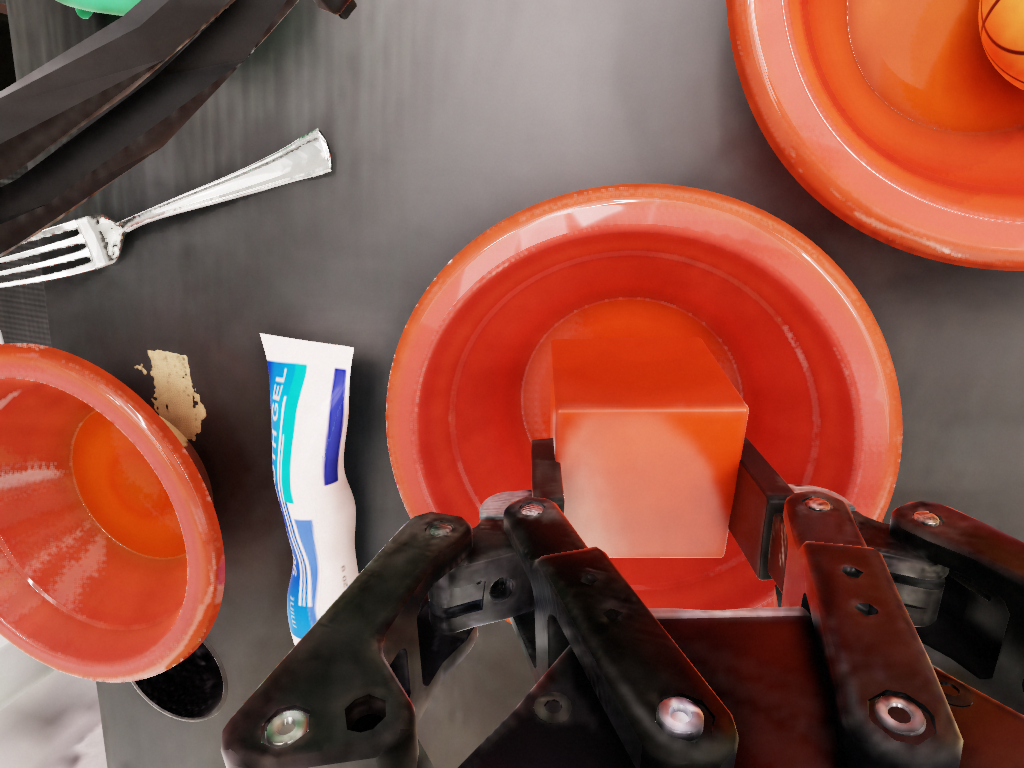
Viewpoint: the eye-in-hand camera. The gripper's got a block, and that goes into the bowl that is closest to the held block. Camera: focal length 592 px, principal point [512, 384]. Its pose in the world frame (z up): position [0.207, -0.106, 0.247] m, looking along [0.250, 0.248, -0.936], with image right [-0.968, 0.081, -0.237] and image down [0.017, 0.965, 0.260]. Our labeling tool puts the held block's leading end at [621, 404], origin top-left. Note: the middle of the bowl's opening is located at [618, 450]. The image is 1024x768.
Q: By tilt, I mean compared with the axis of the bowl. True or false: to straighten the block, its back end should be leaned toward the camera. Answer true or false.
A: true

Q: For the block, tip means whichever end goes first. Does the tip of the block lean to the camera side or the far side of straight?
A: It leans to the camera side, by 9°.

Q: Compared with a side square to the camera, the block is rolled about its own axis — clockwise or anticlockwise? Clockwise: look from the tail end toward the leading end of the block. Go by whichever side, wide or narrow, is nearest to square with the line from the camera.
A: clockwise

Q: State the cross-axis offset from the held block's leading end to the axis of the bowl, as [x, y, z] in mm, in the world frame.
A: [2.1, 19.5, 0.0]

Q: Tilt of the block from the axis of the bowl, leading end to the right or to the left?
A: left

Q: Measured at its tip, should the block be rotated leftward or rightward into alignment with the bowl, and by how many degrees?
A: Rightward, 13°

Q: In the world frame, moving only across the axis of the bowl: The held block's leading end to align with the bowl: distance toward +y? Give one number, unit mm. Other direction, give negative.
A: 19.5

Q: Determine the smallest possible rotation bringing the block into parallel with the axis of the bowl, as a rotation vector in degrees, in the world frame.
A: [12, 11, 0]

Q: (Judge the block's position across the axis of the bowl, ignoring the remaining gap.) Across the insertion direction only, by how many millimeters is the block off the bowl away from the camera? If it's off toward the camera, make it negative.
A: -19.5 mm

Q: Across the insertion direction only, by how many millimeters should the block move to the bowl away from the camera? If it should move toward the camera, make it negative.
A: +19.5 mm

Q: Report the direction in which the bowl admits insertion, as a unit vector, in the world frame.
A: [0.00, 0.00, -1.00]
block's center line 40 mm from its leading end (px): [641, 475]
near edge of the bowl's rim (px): [662, 231]
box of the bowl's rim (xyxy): [421, 234, 855, 632]
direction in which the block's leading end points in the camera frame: [0.03, -0.44, 0.90]
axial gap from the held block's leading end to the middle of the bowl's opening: 8.8 mm
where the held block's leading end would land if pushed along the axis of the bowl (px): [623, 396]
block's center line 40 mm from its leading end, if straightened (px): [611, 449]
